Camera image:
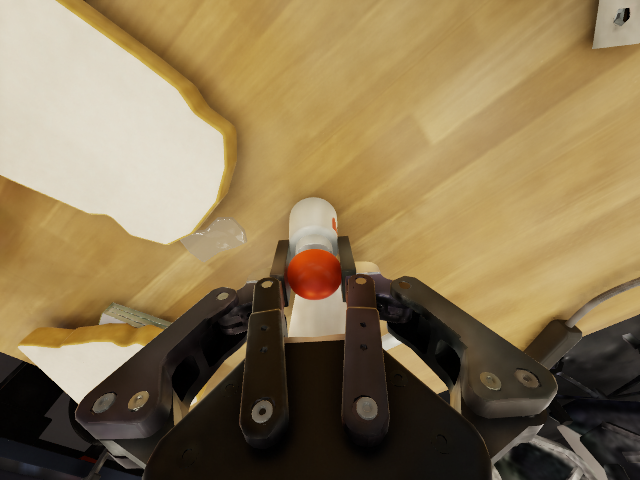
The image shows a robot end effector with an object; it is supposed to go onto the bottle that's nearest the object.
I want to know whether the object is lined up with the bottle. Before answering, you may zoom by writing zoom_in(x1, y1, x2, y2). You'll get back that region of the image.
zoom_in(270, 190, 370, 290)
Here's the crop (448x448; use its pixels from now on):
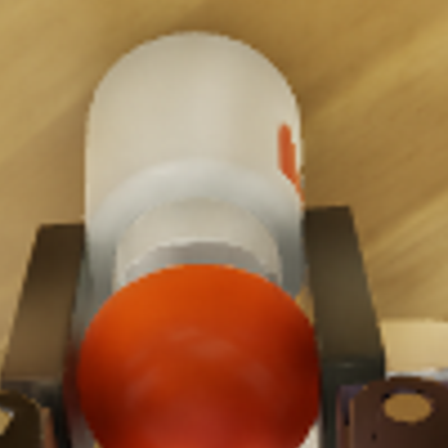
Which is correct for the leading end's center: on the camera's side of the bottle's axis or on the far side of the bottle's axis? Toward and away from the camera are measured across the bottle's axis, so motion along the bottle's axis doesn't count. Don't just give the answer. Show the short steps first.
Leading end at (200, 366), bottle at (198, 311)
Gap along the axis ≈ 6.7 mm
Pushed straight on, it lands at (199, 332)
Its miss has a component of 20.8 px away from the camera
Scale that way ≈ 6.3 px/mm
Offset = 20.8 / 6.3 = 3.3 mm
Answer: Far side
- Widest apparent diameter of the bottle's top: 174 px
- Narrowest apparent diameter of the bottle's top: 139 px
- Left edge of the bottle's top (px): (110, 314)
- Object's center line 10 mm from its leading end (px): (200, 415)
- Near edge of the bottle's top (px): (196, 237)
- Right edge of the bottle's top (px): (286, 309)
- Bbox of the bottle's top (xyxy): [112, 239, 285, 379]
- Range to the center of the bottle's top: 14.5 cm
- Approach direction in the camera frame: [-0.03, -0.53, 0.85]
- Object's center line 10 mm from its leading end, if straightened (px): (202, 420)
